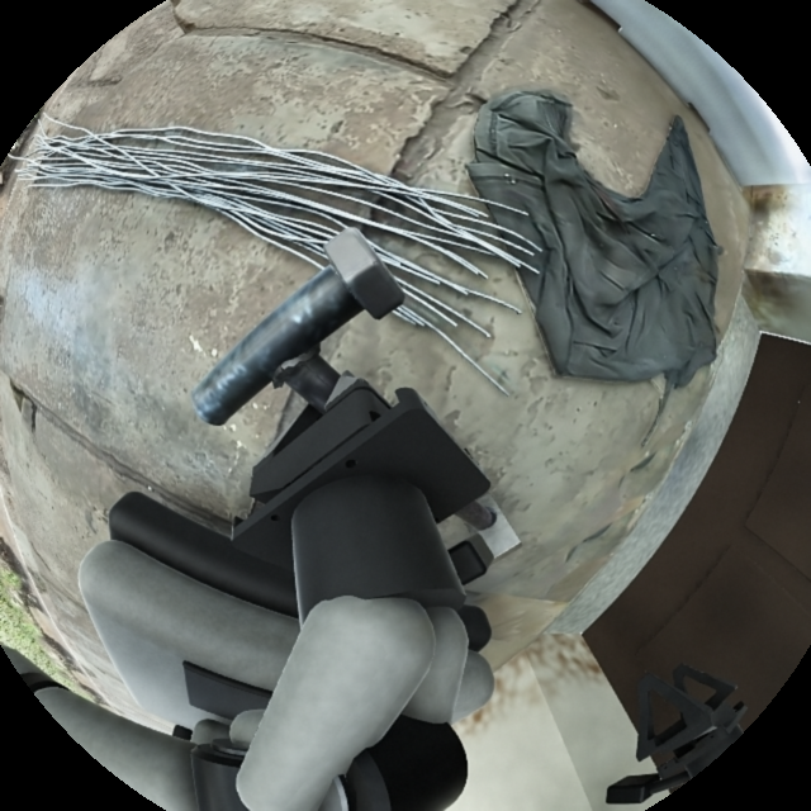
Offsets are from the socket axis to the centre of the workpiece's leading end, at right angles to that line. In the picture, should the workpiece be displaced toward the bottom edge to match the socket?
No

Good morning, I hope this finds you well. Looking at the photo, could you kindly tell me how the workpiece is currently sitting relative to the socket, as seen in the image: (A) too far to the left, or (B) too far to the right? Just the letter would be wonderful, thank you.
A

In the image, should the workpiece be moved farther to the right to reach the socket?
Yes

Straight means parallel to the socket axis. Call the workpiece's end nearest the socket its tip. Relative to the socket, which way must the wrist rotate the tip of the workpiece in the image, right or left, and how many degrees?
Left, 9 degrees

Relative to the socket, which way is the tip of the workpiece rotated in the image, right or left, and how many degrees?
Right, 9 degrees

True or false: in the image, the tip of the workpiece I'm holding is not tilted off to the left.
True

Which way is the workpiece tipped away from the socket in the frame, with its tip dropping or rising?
dropping

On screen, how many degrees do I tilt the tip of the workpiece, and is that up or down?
3°, up

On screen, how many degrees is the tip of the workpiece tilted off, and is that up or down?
3°, down
